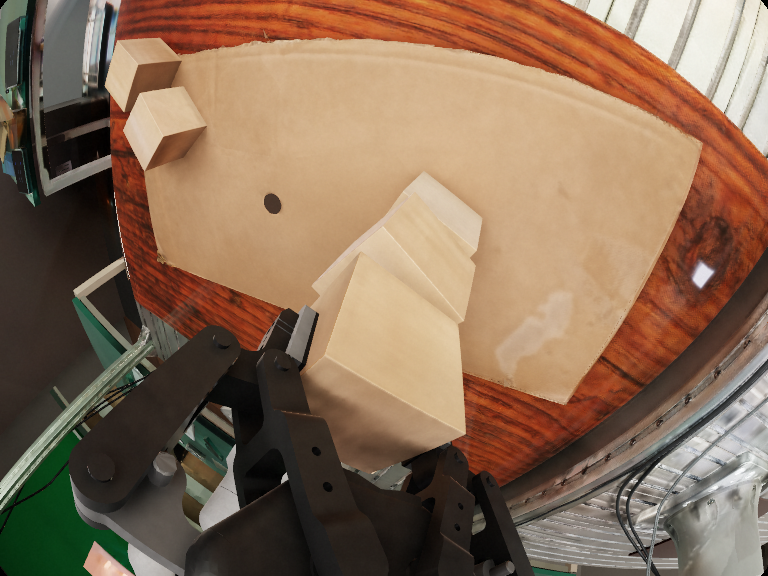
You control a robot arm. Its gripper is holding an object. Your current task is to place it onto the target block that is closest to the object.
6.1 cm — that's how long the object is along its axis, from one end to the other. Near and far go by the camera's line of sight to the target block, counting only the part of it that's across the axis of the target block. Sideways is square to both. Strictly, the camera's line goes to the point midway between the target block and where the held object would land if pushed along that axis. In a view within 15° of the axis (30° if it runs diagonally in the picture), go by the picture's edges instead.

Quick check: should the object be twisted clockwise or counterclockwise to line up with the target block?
clockwise

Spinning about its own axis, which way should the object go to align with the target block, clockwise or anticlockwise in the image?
It should go clockwise.

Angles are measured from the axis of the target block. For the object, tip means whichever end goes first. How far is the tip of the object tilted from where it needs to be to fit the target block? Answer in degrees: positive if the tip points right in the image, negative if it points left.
-12.4°

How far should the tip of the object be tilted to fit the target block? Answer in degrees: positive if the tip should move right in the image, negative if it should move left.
+12.4°

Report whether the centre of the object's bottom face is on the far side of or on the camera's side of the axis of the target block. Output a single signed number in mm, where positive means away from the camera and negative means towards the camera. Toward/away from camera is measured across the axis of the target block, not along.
5.6

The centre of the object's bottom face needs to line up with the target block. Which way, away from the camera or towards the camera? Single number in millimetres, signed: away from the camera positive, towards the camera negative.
-5.6

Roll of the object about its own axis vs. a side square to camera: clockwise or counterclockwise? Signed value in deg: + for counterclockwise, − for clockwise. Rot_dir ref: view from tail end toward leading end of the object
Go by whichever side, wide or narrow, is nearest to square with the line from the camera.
-29.2

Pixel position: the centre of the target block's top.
[382, 303]

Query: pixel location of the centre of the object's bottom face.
[374, 324]

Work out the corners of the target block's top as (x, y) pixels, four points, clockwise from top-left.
[309, 286], [382, 224], [465, 321], [382, 361]

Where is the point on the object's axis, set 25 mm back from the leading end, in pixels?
[366, 361]

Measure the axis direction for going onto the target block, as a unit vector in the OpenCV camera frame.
[0.33, -0.52, 0.79]

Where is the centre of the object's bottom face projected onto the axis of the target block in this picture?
[375, 315]

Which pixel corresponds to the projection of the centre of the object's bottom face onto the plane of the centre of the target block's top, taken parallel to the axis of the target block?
[381, 311]

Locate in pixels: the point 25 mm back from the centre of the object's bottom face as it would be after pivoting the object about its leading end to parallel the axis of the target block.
[354, 358]

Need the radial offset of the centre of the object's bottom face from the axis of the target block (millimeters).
5.9
